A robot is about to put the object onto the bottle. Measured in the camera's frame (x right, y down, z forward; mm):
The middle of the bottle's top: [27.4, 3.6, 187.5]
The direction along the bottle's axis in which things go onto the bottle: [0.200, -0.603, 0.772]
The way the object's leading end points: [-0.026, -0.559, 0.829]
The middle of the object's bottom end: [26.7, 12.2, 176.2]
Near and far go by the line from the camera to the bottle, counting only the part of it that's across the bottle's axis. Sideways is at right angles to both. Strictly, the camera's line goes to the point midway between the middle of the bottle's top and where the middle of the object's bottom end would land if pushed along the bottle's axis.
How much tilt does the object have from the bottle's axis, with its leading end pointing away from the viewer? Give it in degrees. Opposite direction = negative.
+4
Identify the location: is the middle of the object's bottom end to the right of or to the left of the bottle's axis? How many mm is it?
Right, 2 mm
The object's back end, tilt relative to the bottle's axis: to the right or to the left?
Right
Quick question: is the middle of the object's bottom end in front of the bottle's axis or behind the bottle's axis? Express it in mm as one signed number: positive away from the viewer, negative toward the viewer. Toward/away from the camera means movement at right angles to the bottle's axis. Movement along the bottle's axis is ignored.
0
